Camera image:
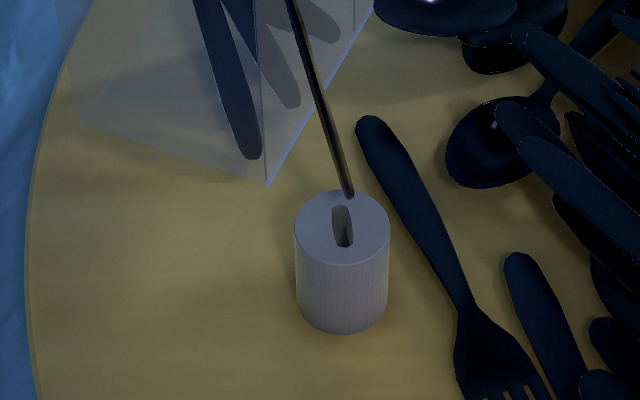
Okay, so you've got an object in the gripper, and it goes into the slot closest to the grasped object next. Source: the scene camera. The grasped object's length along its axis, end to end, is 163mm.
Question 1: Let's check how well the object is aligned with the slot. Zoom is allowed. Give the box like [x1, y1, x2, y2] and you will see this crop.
[260, 40, 480, 260]
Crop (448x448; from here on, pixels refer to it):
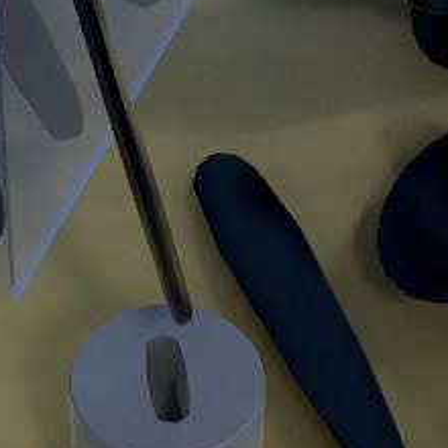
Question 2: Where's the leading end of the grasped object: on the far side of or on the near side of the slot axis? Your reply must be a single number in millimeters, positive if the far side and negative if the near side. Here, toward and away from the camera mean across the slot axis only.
0.7
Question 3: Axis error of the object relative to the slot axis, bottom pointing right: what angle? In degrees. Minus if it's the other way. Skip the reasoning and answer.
10.9
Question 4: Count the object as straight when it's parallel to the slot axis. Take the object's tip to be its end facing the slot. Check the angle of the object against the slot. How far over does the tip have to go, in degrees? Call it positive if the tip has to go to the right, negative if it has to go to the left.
-10.9°
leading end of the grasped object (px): [182, 312]
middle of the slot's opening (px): [167, 378]
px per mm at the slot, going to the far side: 5.7
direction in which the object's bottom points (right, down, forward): [0.20, 0.60, 0.77]
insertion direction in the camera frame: [0.01, 0.63, 0.78]
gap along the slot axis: 13.9 mm
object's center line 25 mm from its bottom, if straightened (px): [183, 190]
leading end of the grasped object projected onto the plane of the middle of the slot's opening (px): [181, 374]
